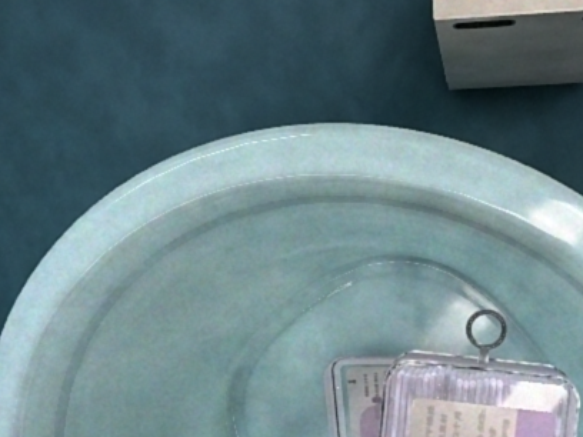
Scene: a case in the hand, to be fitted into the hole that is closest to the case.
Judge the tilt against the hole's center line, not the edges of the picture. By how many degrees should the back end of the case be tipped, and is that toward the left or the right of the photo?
7°, toward the right.

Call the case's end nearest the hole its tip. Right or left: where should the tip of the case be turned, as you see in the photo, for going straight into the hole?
left

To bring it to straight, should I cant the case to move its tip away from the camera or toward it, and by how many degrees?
Tip toward the camera, 13°

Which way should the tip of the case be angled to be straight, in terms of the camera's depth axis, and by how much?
Toward the camera, 13°

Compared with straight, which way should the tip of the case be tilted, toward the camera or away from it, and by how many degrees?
Toward the camera, 13°
